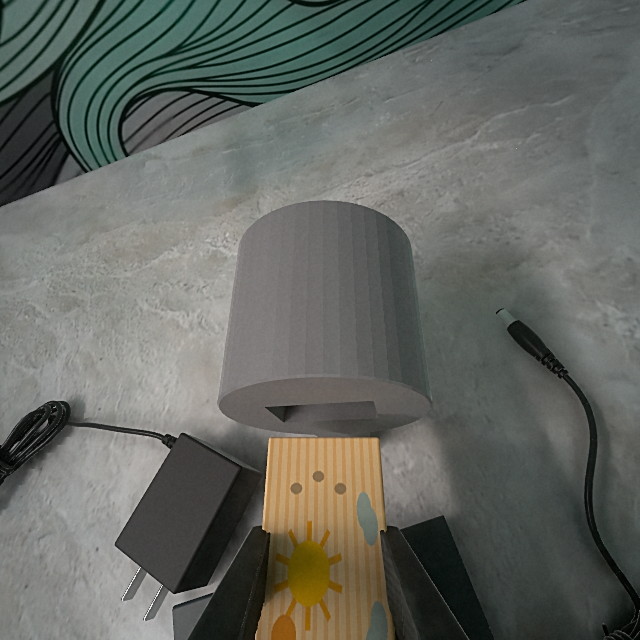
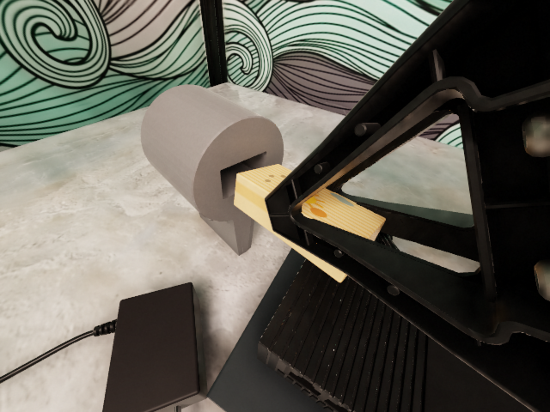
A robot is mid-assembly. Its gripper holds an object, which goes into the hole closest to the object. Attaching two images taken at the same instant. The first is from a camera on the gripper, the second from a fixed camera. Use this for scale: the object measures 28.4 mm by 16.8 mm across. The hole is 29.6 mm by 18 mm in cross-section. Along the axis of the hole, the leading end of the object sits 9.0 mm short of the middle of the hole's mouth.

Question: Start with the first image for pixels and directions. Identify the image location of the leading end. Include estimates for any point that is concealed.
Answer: [324, 445]
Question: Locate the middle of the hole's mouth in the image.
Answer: [324, 412]
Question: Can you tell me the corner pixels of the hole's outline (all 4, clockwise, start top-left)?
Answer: [264, 406], [373, 400], [379, 418], [283, 422]
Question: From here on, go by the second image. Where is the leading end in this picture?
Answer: [256, 183]
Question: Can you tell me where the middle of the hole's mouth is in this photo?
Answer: [245, 174]
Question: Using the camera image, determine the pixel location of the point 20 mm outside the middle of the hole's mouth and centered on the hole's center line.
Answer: [272, 194]
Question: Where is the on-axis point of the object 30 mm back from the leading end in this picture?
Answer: [304, 211]
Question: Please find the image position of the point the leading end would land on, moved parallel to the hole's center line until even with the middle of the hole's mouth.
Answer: [245, 174]
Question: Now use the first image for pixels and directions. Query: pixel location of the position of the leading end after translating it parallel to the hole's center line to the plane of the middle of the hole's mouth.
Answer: [324, 412]
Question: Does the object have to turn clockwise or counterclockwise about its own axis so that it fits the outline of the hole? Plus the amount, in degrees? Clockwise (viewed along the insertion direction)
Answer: Counterclockwise, 12°
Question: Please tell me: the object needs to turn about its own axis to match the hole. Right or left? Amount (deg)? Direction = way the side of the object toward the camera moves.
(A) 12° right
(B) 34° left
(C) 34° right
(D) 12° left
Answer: D
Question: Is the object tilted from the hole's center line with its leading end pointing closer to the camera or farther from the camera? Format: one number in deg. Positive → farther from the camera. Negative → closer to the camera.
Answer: +4
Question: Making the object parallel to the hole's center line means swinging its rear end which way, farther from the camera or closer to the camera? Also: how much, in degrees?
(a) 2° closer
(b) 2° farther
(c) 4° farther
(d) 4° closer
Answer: c
